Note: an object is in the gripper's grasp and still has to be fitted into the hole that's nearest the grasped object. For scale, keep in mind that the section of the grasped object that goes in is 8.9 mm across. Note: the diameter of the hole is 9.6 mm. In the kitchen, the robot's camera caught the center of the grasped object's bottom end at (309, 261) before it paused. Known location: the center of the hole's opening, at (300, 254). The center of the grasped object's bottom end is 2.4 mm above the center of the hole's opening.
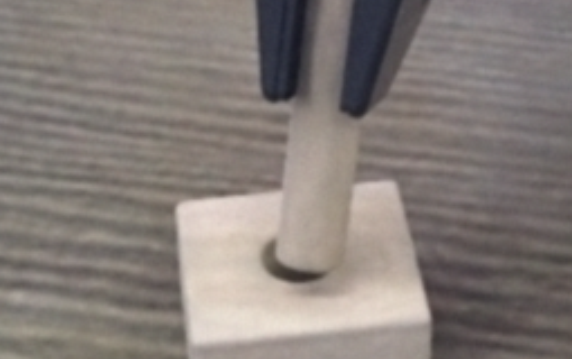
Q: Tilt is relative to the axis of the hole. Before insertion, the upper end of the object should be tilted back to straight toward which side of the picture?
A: Left
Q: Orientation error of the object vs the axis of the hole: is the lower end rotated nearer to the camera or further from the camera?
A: Nearer
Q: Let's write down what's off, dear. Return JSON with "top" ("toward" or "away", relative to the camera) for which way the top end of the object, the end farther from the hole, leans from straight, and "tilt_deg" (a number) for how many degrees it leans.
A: {"top": "away", "tilt_deg": 20}
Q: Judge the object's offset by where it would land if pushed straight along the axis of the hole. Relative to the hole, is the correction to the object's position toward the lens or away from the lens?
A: Away from the lens
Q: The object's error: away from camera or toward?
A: Toward the camera.
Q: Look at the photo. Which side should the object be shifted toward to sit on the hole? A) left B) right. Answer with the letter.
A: A
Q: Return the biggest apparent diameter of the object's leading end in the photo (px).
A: 69 px
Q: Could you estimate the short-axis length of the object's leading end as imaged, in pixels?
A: 26 px
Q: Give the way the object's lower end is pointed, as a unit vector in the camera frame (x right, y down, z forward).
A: [-0.13, 0.96, 0.25]
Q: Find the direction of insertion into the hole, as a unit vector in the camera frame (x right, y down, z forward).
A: [-0.05, 0.81, 0.58]
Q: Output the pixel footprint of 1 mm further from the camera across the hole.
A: 5.1
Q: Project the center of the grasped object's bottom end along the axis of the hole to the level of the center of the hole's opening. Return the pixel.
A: (309, 275)
